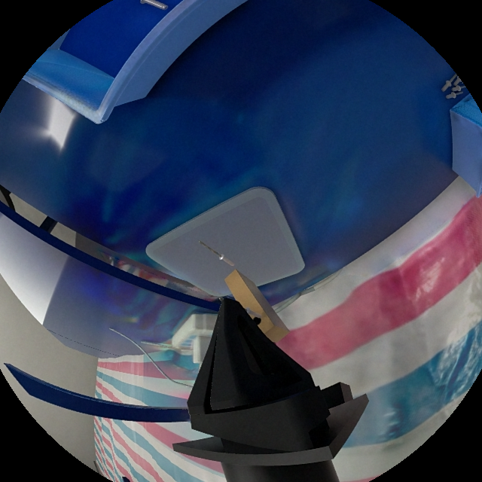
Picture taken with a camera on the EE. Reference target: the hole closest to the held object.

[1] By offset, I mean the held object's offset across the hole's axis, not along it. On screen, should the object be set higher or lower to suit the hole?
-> lower

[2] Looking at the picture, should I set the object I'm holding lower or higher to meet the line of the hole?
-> lower

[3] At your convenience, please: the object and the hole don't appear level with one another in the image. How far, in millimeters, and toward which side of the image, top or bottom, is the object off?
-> Toward the top, 5 mm

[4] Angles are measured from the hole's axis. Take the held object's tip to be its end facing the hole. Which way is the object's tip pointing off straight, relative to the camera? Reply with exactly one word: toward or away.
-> toward

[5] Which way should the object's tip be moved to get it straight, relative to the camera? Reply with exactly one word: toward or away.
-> away

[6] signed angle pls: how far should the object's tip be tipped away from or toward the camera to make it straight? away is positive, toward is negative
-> +12°

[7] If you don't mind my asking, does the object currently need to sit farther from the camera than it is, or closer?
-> farther
